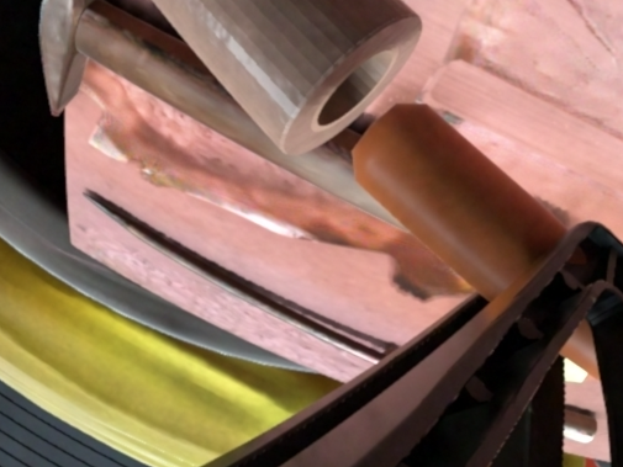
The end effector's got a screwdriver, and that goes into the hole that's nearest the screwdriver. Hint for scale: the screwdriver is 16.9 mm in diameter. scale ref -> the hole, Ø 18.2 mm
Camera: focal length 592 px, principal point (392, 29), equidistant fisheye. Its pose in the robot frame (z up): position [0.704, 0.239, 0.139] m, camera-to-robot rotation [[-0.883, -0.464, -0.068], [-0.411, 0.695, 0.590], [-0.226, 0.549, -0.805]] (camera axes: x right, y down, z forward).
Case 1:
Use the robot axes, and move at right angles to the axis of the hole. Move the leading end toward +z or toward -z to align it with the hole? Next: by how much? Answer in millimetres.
9.4 mm -z

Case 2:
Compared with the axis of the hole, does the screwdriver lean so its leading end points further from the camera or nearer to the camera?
Nearer

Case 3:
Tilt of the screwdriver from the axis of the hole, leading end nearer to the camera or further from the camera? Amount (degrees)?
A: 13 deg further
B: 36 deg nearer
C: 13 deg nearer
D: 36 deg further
C

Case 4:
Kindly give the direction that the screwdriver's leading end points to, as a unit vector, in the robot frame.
[0.96, -0.13, -0.25]

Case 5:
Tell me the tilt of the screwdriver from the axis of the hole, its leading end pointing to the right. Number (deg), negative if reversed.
-2

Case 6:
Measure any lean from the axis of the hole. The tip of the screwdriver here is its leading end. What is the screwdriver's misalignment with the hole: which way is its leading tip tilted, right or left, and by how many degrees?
Left, 2 degrees

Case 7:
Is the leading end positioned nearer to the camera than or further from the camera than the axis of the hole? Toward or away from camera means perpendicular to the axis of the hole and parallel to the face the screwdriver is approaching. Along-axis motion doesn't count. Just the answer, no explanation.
Nearer

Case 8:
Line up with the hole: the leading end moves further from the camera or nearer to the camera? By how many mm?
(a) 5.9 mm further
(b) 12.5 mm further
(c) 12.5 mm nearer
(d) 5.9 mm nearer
b

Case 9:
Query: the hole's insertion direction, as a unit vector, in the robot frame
[0.90, 0.00, -0.43]

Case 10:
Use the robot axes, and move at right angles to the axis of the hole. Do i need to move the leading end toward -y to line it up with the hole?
No
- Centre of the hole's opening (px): (356, 89)
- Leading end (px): (371, 124)
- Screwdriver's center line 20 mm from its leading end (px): (467, 210)
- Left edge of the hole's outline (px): (319, 125)
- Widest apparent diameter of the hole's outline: 104 px
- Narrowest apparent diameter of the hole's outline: 27 px
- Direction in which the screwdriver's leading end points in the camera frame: [-0.74, -0.67, 0.06]
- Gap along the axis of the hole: 9.0 mm
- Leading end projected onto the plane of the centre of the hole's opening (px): (331, 84)
